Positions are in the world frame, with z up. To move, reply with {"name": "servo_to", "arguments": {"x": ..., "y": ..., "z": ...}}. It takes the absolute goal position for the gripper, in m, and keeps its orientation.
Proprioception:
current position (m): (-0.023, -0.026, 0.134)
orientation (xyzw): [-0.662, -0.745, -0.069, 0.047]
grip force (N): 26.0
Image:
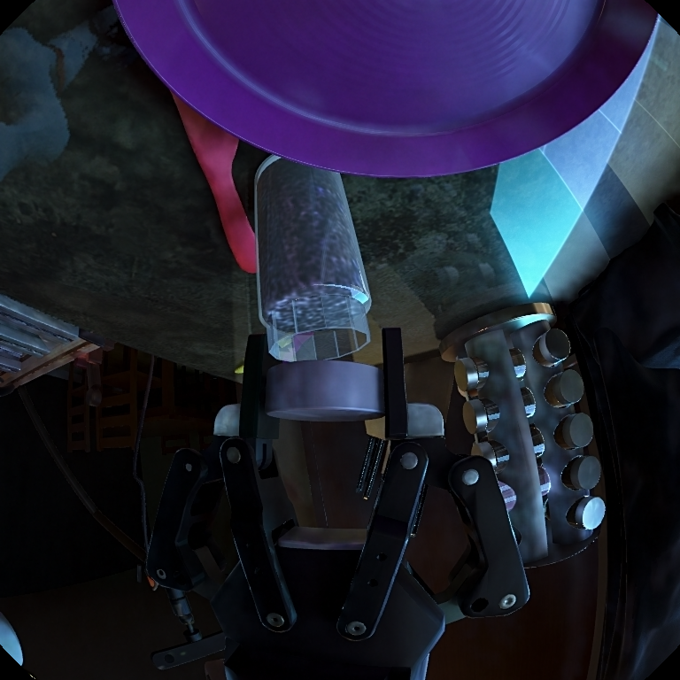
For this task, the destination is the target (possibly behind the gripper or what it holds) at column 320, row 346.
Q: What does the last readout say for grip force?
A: 26.0 N
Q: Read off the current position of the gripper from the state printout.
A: (-0.023, -0.026, 0.134)
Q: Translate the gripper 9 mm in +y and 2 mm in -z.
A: {"name": "servo_to", "arguments": {"x": -0.023, "y": -0.017, "z": 0.132}}
